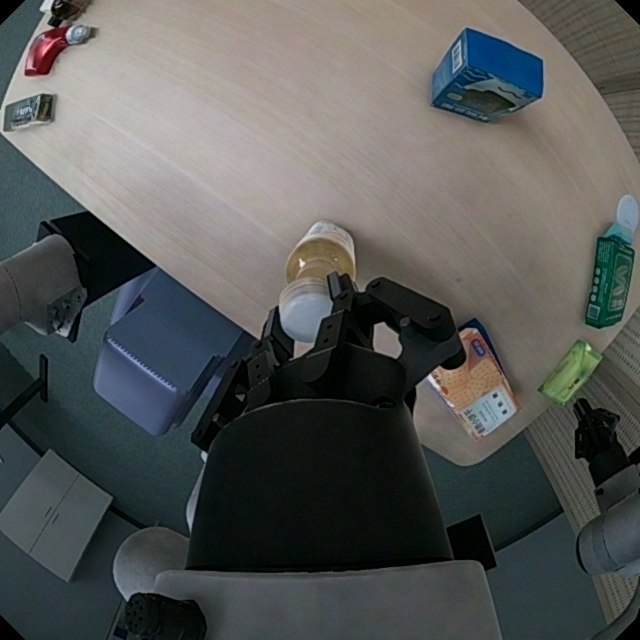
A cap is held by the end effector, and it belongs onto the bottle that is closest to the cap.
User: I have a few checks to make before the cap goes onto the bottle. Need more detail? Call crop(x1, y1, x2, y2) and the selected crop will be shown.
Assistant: crop(250, 240, 360, 350)
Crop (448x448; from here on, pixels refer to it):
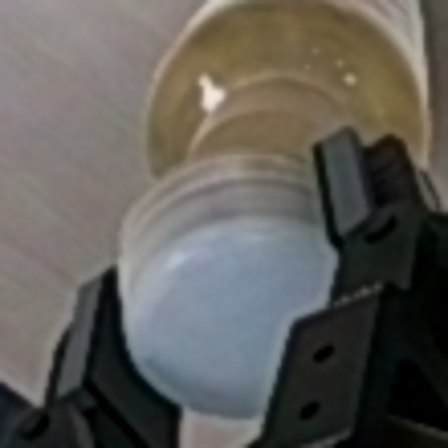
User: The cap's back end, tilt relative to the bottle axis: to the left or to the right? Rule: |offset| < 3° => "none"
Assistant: Right
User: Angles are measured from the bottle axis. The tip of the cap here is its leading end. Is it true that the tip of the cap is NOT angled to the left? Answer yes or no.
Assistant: no
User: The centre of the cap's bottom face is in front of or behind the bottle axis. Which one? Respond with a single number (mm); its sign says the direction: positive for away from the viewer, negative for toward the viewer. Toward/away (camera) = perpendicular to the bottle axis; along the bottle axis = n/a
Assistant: 0.0
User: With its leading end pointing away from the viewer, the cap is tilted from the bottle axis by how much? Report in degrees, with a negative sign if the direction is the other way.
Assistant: -12
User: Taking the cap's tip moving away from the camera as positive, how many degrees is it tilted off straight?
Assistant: -12°
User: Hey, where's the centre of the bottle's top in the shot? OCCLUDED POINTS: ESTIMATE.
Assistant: (269,201)
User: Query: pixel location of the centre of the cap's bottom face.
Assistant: (240,252)
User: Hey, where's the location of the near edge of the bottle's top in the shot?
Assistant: (293,112)
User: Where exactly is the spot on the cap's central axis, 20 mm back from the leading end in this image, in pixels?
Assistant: (253,329)
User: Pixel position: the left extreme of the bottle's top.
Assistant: (177,177)
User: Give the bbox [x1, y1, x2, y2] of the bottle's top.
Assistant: [176, 110, 363, 287]
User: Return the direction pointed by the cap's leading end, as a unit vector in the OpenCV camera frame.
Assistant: [-0.13, -0.64, 0.76]
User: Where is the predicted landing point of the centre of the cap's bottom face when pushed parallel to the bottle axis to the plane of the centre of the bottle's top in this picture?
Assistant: (256,197)
